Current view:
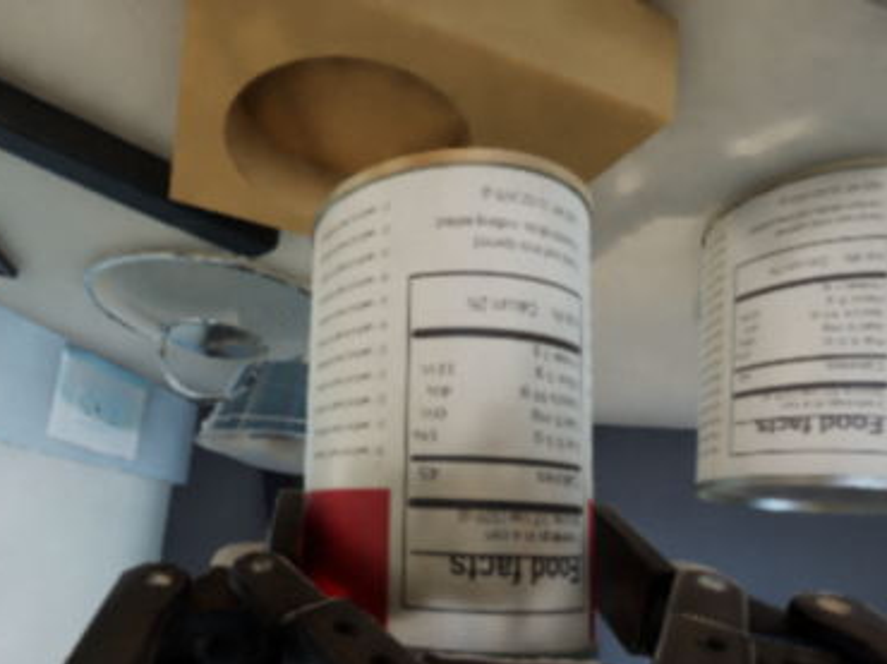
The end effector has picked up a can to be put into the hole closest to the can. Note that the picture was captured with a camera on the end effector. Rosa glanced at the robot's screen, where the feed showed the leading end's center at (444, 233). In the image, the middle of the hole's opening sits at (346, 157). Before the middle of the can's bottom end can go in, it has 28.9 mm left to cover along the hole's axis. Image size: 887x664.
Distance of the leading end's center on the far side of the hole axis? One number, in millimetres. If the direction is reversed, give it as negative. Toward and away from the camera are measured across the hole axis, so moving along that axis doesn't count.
-10.7

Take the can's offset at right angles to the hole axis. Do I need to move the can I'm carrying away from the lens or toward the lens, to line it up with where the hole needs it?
I need to move it away from the lens.

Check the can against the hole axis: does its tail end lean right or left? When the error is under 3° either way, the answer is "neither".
right

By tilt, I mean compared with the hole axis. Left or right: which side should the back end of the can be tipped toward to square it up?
Left

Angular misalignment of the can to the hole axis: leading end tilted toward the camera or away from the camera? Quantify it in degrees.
toward, 2°

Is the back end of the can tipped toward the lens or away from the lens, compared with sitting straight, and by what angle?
Away from the lens, 2°
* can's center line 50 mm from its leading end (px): (442, 406)
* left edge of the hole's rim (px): (226, 149)
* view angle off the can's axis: 63°
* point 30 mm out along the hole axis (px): (335, 246)
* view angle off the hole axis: 55°
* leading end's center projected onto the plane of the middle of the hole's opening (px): (454, 141)
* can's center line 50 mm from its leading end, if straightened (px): (427, 403)
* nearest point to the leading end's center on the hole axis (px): (335, 243)
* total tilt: 5°
